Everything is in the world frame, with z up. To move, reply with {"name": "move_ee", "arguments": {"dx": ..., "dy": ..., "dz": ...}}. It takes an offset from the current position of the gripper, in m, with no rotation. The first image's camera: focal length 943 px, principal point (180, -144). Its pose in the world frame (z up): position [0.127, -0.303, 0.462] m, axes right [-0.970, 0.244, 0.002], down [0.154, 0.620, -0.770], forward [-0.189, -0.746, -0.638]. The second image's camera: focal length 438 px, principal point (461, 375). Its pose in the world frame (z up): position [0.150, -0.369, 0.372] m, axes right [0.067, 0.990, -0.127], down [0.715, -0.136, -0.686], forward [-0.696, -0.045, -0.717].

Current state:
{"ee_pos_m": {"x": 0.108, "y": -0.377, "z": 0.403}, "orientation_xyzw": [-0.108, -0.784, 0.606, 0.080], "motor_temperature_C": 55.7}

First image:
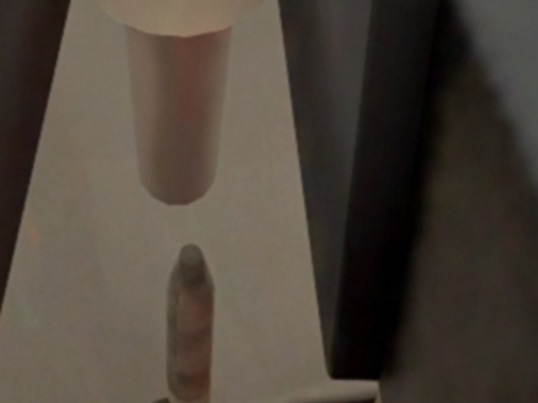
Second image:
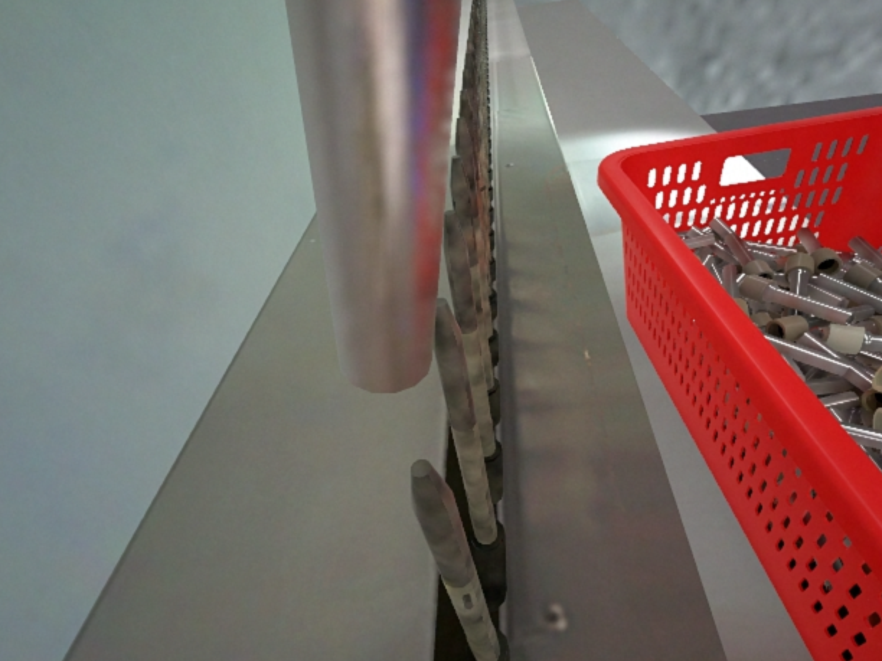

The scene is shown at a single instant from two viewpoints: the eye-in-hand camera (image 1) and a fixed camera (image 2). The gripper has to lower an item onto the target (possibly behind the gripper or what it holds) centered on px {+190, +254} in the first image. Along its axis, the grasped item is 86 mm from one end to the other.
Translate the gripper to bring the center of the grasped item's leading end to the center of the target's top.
{"name": "move_ee", "arguments": {"dx": -0.003, "dy": -0.001, "dz": -0.031}}
